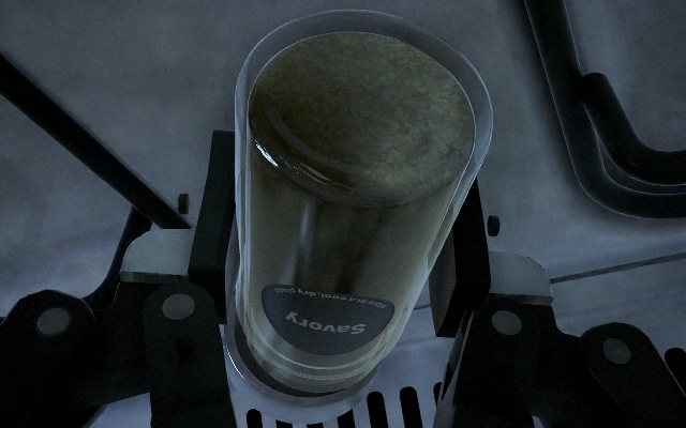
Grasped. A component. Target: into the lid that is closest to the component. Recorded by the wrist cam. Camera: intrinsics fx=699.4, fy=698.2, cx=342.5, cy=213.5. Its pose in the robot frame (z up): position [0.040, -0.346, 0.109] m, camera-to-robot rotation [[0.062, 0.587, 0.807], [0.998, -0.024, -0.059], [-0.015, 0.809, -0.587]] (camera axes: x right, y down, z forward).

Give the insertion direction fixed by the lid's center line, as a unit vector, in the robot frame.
[0.98, -0.20, 0.01]

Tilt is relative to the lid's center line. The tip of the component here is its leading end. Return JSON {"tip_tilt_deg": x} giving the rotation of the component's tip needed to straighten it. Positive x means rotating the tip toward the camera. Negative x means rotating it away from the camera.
{"tip_tilt_deg": 2}

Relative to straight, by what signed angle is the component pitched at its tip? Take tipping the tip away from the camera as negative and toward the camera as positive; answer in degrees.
-2°

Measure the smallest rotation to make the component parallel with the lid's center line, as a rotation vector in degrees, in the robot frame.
[0, -2, -1]

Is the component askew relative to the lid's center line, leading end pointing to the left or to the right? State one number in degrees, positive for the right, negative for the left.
0

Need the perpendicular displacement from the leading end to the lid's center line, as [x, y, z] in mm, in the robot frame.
[-0.5, -2.3, -0.1]

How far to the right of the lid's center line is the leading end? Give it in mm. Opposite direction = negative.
2.3

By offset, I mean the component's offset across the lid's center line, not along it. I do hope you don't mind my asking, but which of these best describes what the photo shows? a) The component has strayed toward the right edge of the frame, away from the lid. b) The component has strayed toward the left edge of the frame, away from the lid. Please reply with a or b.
a

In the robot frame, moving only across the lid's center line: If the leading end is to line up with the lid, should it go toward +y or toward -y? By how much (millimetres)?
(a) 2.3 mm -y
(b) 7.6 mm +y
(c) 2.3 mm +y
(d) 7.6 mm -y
a

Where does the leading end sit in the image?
(317, 322)

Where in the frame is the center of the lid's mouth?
(307, 327)

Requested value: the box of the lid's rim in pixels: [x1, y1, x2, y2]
[234, 265, 377, 396]

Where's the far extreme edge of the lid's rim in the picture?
(320, 267)

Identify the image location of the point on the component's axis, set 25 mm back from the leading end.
(326, 278)

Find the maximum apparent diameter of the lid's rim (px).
145

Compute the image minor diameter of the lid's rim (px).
129

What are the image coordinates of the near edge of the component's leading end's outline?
(301, 391)

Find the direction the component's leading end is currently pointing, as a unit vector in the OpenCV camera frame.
[-0.13, 0.55, 0.82]

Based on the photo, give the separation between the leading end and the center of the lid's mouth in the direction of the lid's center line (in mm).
3.4

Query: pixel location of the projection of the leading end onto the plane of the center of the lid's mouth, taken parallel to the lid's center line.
(315, 328)

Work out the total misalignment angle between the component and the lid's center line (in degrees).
2
